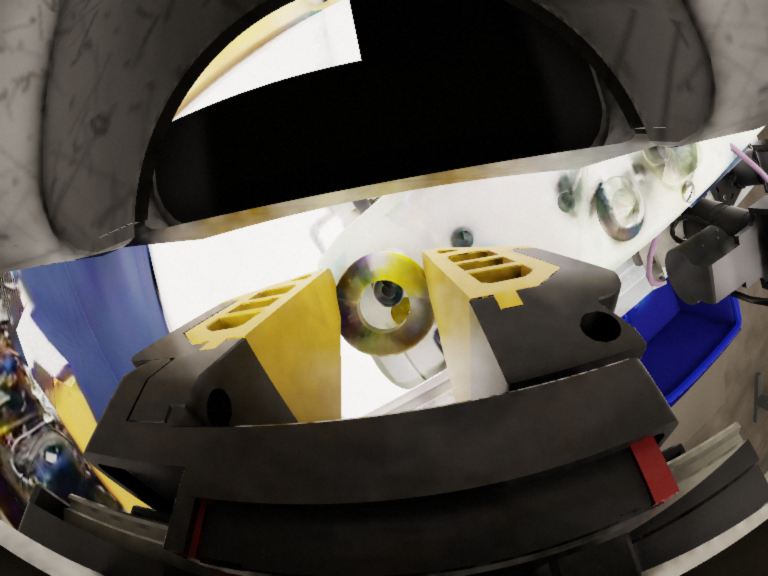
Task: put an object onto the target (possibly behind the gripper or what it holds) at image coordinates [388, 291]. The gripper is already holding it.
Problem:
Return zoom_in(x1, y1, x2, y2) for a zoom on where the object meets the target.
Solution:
zoom_in(270, 230, 440, 400)
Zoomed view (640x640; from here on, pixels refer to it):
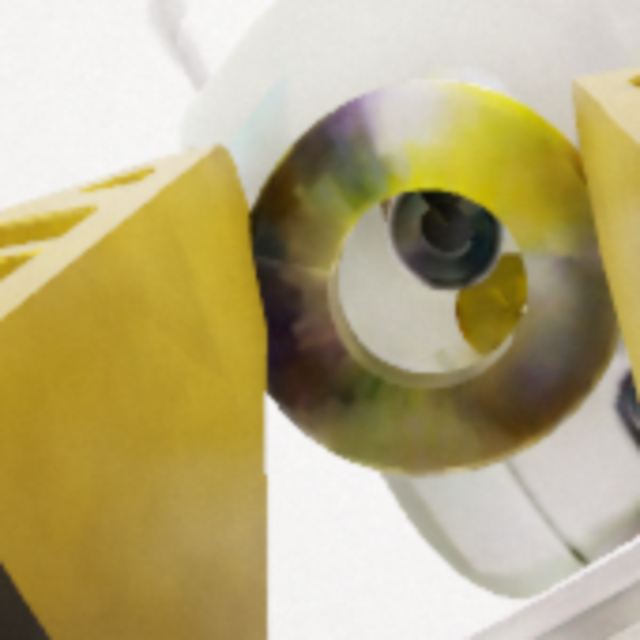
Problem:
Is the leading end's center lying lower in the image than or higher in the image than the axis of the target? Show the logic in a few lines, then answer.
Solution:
Leading end at [427, 277], target at [446, 231]
Gap along the axis ≈ 1.9 mm
Pushed straight on, it lands at [428, 273]
Its miss has a component of 42.0 px toward the bottom of the picture
Scale that way ≈ 10.45 px/mm
Offset = 42.0 / 10.45 = 4.0 mm
=> Lower
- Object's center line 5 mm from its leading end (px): [424, 289]
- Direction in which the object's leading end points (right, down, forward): [0.05, -0.16, 0.99]
